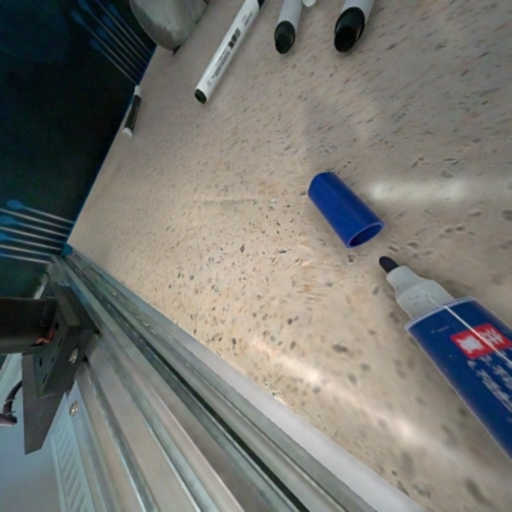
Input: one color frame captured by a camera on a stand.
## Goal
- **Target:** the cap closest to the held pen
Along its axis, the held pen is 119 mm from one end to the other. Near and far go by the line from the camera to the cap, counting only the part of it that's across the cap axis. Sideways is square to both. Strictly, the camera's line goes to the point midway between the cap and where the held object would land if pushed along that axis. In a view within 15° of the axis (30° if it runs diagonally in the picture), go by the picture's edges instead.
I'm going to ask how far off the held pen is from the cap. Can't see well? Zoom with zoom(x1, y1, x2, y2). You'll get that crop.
zoom(310, 180, 480, 350)
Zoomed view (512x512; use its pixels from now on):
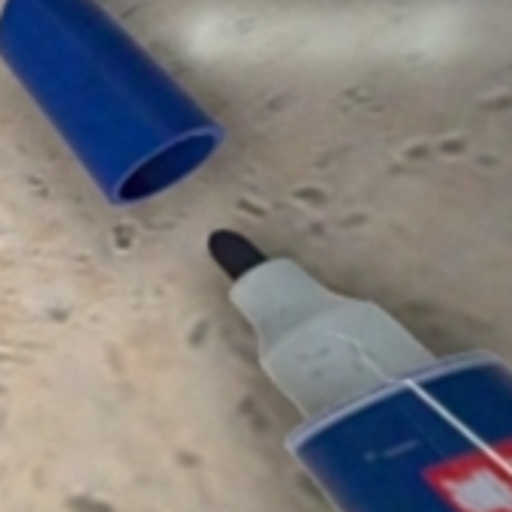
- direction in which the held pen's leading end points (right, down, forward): [-0.21, -0.70, 0.68]
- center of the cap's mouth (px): x=165, y=169
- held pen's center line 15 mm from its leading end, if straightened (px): x=304, y=337
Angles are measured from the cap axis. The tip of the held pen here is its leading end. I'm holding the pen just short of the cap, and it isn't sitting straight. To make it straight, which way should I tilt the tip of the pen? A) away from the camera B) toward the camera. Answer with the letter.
B
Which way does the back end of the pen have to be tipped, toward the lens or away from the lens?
Away from the lens
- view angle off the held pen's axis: 64°
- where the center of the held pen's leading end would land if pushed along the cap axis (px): x=169, y=181
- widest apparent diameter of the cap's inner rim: 111 px
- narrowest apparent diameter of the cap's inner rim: 33 px
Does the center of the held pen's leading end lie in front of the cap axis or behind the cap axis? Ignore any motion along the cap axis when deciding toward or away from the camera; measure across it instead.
behind
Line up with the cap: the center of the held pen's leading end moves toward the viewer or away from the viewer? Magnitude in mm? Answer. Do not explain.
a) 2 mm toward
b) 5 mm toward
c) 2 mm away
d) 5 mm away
b
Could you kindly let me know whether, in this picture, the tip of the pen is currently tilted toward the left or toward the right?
The tip is tilted toward the left.
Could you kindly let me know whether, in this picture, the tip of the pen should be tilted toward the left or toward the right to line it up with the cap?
The tip should be tilted toward the right.
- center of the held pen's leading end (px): x=213, y=232
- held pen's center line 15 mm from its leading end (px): x=309, y=329
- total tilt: 14°
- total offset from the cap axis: 5 mm
